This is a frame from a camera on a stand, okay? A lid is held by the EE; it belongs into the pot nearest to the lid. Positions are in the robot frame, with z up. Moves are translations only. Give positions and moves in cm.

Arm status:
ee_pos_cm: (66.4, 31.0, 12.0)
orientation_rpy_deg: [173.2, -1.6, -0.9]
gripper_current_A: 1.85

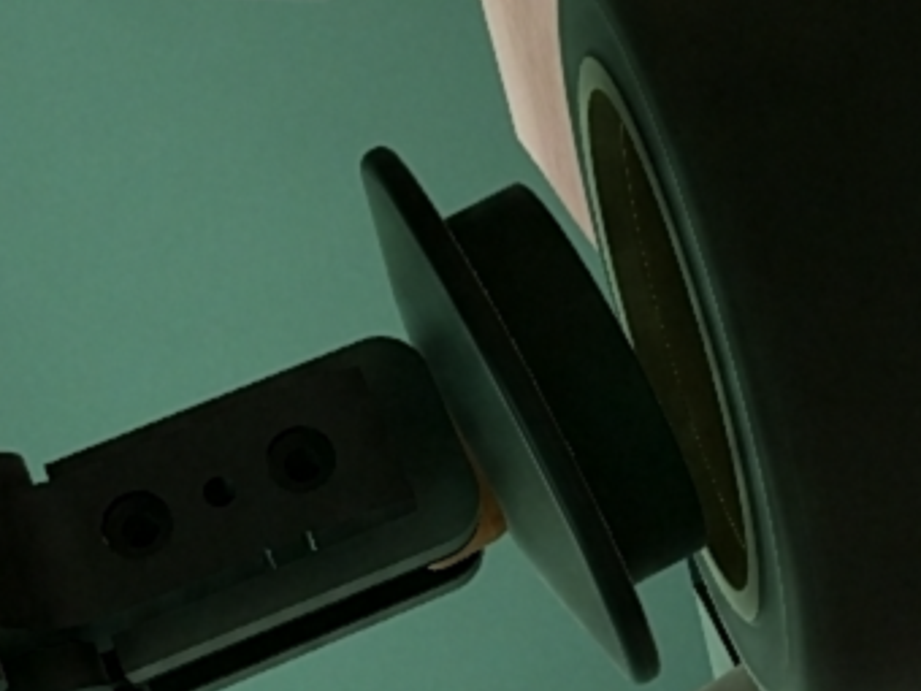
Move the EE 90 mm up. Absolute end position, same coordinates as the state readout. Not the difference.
(66.4, 31.0, 21.0)
